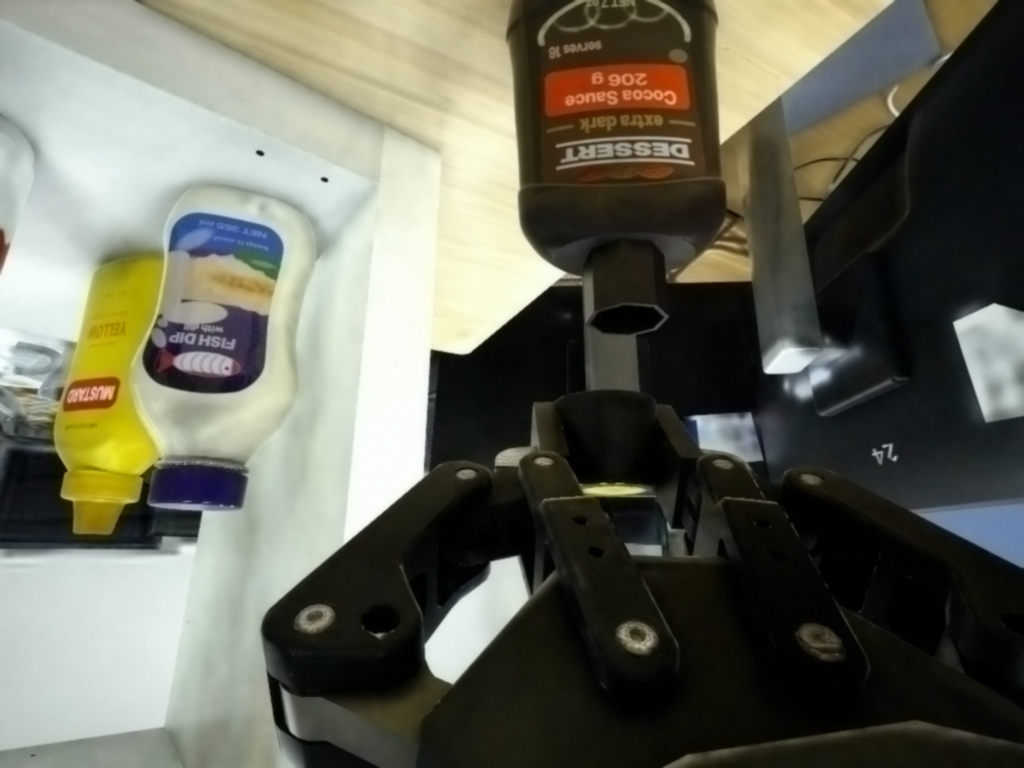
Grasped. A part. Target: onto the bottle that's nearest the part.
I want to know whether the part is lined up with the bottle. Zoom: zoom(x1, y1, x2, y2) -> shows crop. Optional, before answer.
zoom(480, 220, 780, 520)
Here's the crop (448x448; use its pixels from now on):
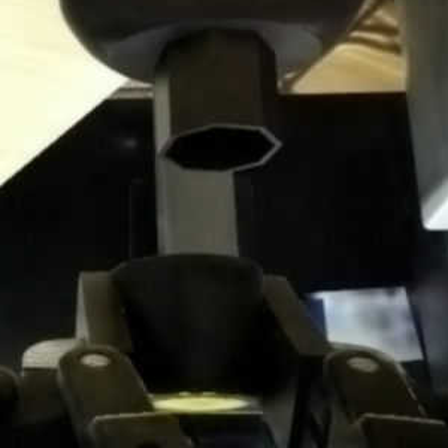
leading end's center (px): (184, 275)
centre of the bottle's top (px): (219, 150)
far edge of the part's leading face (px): (186, 294)
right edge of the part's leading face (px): (263, 272)
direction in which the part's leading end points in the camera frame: [0.01, -0.95, 0.31]
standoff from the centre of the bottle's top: 27.3 mm
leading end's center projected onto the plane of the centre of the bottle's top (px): (179, 155)
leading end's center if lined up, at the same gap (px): (226, 272)
